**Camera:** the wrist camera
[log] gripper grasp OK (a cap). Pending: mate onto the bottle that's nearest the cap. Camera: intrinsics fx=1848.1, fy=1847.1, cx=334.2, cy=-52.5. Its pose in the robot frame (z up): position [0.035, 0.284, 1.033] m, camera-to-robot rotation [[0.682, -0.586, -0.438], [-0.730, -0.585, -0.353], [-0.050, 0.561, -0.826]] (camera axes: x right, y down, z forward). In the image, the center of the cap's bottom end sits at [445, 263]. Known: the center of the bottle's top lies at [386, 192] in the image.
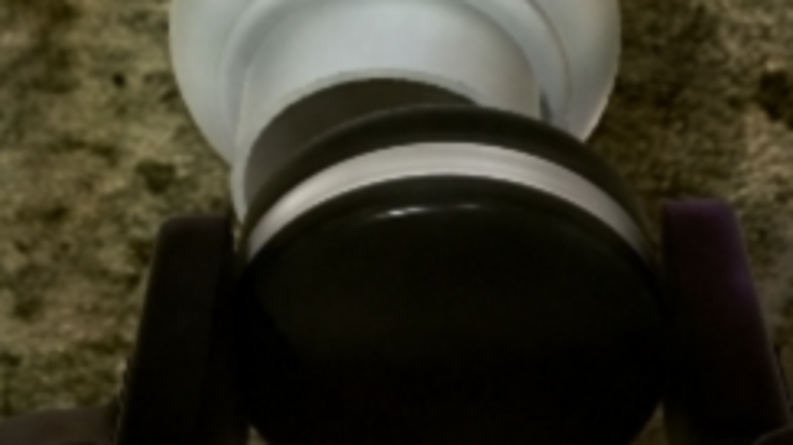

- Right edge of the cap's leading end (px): [654, 267]
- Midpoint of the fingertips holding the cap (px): [446, 291]
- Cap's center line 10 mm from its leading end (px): [446, 339]
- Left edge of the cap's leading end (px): [237, 259]
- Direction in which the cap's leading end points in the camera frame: [0.04, -0.56, 0.83]
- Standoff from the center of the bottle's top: 10.3 mm
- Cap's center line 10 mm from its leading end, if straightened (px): [445, 340]
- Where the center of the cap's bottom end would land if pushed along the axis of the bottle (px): [445, 191]

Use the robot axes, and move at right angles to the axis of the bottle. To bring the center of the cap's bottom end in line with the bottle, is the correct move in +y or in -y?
+y

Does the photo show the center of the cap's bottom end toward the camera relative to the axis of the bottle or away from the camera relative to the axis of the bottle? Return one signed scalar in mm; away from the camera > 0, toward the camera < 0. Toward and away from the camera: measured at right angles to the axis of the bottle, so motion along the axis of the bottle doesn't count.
-0.3

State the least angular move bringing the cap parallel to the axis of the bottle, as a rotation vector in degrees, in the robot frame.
[0, -1, 0]

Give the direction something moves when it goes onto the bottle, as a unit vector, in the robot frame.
[0.00, 0.00, -1.00]

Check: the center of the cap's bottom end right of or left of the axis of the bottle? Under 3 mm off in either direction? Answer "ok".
Right

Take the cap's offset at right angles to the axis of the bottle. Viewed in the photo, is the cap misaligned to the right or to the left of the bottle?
Right

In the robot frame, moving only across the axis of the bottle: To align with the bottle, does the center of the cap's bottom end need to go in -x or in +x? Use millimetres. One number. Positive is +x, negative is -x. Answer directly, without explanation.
-4.3

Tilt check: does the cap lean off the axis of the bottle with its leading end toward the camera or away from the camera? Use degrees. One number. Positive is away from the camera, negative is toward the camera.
0
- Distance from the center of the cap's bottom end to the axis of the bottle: 5.9 mm
